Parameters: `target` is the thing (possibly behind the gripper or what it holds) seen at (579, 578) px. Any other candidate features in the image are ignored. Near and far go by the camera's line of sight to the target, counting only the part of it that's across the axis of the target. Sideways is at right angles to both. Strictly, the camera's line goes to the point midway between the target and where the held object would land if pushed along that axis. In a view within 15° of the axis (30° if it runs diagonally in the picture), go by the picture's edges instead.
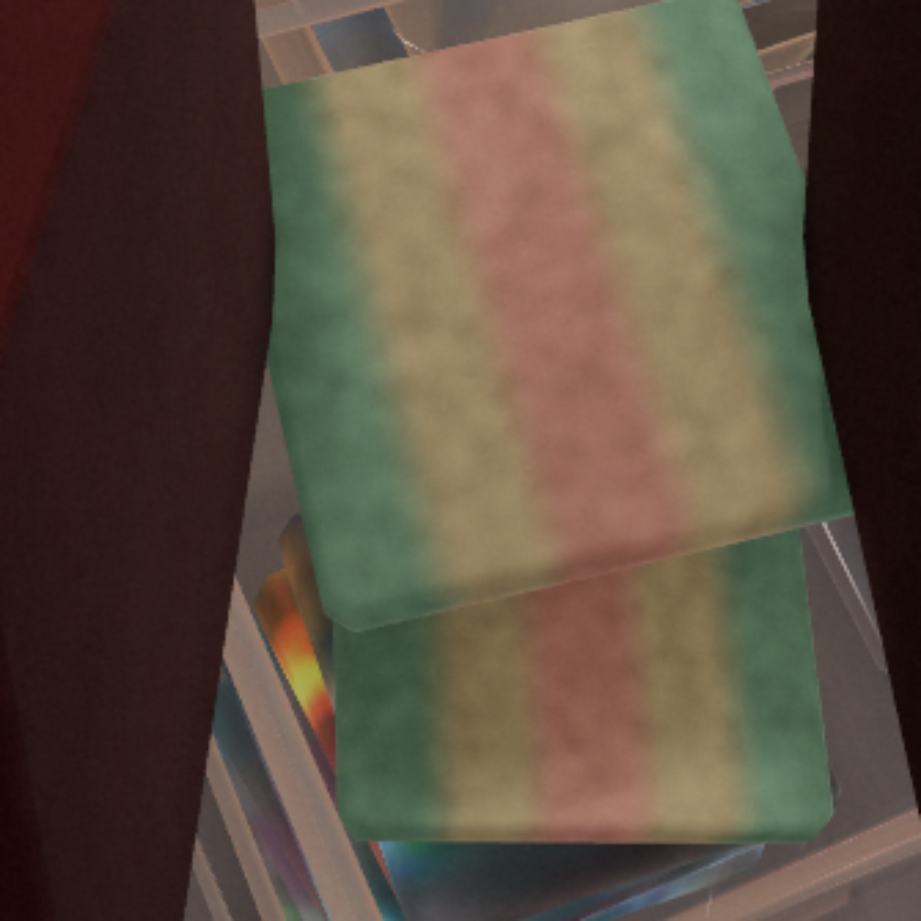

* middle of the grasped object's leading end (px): (544, 311)
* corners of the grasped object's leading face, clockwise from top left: (217, 133), (728, 21), (907, 508), (332, 644)
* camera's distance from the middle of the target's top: 9.7 cm
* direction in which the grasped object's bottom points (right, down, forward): [0.04, 0.48, 0.88]
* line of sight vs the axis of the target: 24°
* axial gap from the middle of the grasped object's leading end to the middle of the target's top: 16 mm
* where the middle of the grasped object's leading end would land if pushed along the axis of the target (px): (465, 476)
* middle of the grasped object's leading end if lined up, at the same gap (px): (679, 427)
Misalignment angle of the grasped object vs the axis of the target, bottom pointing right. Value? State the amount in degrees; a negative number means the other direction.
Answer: 11
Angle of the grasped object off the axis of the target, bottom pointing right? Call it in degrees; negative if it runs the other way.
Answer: 11
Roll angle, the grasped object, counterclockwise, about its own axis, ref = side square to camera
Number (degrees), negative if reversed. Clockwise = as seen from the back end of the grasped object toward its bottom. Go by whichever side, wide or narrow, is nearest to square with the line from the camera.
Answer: 15
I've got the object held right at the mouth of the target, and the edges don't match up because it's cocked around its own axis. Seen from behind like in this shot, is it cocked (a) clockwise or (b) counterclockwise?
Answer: b
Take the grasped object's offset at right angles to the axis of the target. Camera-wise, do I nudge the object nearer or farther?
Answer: nearer
